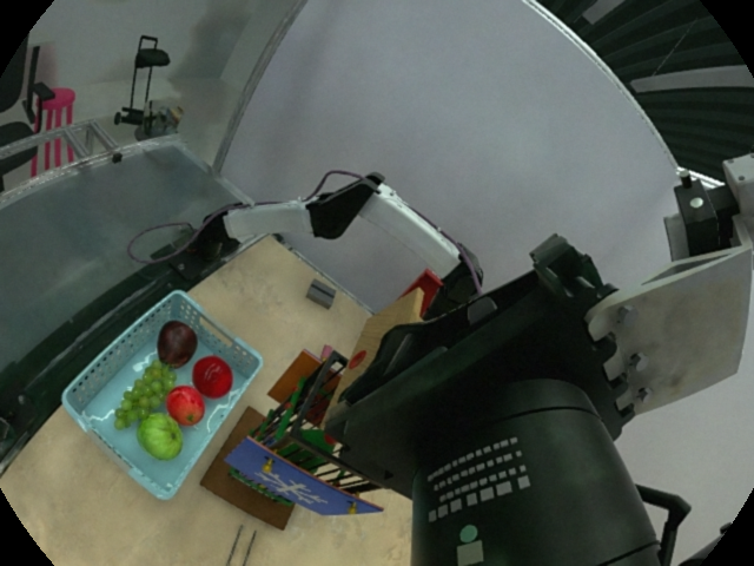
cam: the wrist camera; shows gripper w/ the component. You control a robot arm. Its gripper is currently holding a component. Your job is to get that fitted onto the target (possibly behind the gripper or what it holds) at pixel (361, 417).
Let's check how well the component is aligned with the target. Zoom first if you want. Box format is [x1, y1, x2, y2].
[200, 270, 480, 550]
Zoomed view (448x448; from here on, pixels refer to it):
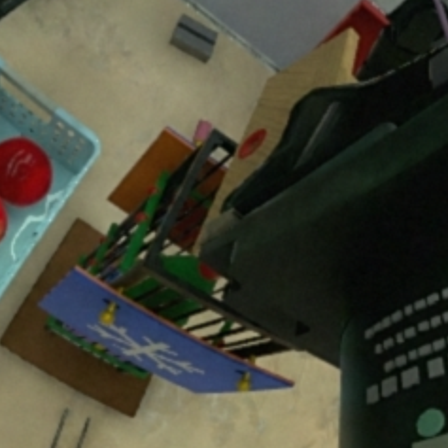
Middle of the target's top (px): [258, 236]
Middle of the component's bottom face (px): [314, 219]
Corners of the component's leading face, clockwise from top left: [267, 78], [387, 195], [363, 360], [190, 252]
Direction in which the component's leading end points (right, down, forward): [-0.71, 0.50, 0.50]
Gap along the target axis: 37.7 mm
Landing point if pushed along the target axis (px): [271, 243]
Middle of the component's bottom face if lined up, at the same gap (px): [299, 211]
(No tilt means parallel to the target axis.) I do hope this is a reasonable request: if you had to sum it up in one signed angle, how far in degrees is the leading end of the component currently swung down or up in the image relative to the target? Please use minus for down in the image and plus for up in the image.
+9.0°
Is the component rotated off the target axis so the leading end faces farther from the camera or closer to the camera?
Closer
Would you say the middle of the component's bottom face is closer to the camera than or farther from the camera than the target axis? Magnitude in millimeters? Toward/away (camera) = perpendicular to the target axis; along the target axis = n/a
5.4 mm farther
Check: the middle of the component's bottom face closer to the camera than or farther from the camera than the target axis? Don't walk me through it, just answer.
Farther
